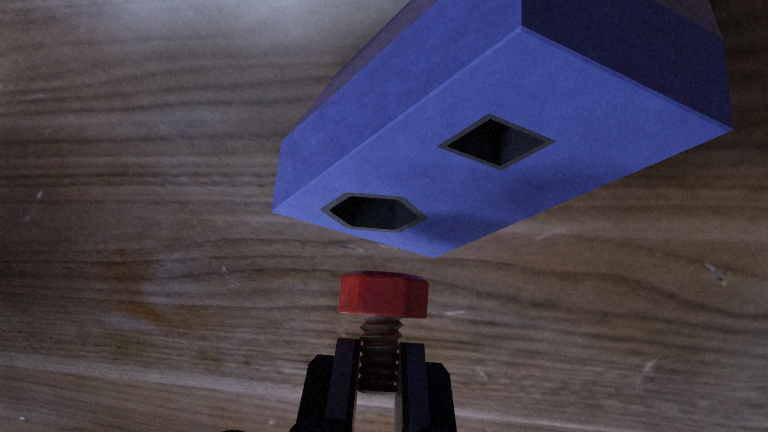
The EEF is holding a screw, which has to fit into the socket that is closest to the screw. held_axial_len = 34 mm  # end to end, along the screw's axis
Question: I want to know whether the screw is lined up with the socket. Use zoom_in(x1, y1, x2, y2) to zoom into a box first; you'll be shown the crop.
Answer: zoom_in(210, 122, 520, 432)
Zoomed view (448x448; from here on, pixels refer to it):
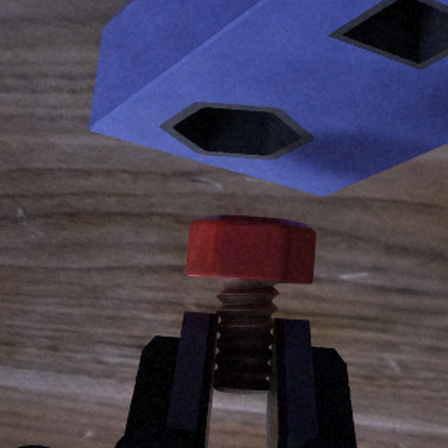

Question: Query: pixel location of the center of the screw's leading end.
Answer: (253, 219)

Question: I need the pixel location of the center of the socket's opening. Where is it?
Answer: (237, 132)

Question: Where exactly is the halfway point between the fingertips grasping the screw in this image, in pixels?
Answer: (242, 376)

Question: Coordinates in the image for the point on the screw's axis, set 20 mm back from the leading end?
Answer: (246, 321)

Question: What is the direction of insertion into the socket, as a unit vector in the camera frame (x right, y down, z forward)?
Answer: [0.07, -0.92, 0.38]

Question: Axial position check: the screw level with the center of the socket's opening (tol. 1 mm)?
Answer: No

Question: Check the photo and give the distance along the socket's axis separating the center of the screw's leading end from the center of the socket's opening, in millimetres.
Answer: 18 mm

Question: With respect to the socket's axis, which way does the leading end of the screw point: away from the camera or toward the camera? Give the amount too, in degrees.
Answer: Toward, 14 degrees

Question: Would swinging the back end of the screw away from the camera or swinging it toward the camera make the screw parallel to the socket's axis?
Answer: Toward

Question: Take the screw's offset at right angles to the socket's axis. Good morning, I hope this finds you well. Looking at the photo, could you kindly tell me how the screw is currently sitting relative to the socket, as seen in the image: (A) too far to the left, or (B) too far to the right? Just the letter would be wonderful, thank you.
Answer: B

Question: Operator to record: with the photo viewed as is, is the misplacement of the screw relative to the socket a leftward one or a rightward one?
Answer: Rightward
